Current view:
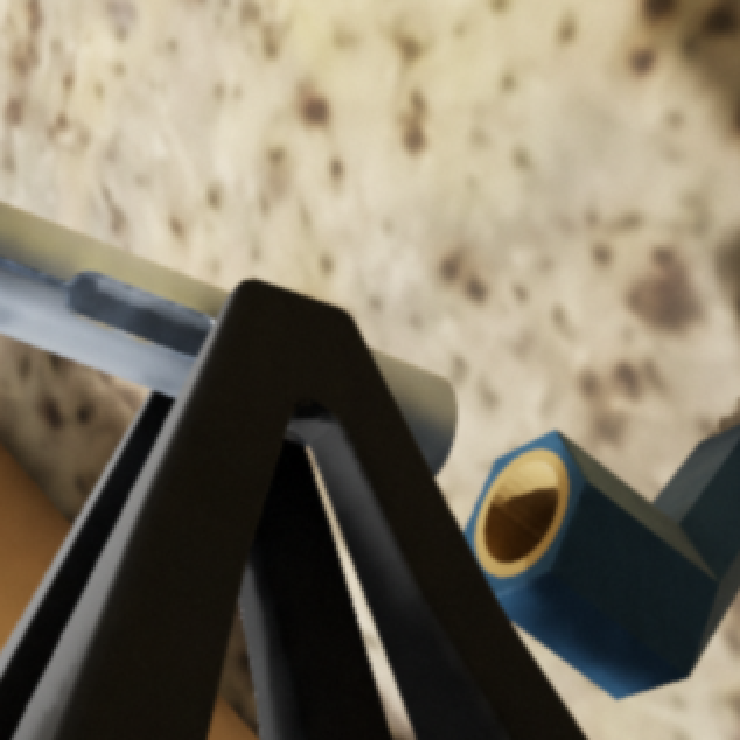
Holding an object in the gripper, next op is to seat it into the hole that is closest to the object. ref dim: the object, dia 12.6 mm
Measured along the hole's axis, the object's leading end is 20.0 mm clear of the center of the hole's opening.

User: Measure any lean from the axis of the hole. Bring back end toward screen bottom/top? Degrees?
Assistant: Toward screen top, 14°
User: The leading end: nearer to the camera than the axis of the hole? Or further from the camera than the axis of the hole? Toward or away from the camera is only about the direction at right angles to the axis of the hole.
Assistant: nearer
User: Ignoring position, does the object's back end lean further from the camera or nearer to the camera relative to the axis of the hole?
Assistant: nearer
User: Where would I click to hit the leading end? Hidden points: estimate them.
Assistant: (426, 429)
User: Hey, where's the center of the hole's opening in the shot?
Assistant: (520, 510)
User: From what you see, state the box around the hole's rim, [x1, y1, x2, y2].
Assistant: [484, 461, 558, 563]
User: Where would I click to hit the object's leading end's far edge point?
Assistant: (404, 413)
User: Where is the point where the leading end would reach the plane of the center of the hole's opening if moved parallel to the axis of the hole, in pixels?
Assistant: (550, 524)
